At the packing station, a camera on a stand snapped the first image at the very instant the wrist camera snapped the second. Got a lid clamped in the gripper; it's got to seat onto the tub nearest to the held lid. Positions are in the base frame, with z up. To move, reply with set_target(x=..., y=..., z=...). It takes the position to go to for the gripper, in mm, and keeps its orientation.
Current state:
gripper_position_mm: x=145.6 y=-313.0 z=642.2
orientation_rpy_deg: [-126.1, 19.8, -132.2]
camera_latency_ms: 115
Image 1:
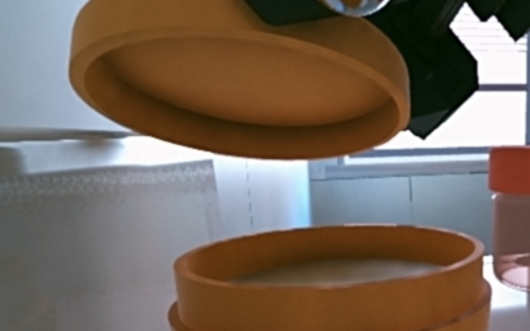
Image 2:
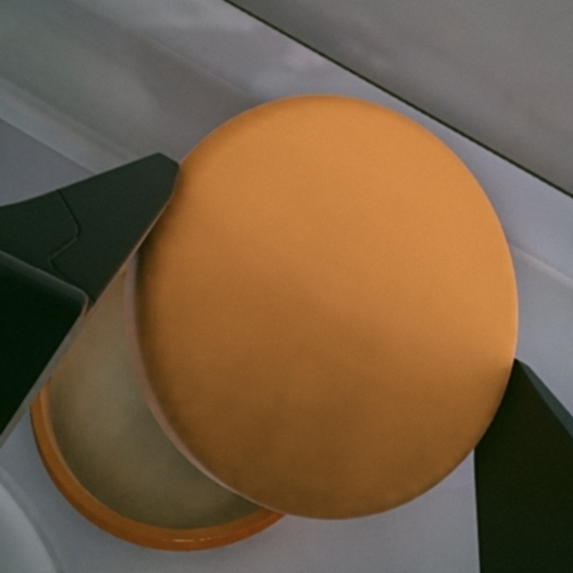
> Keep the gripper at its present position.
set_target(x=145.6, y=-313.0, z=642.2)
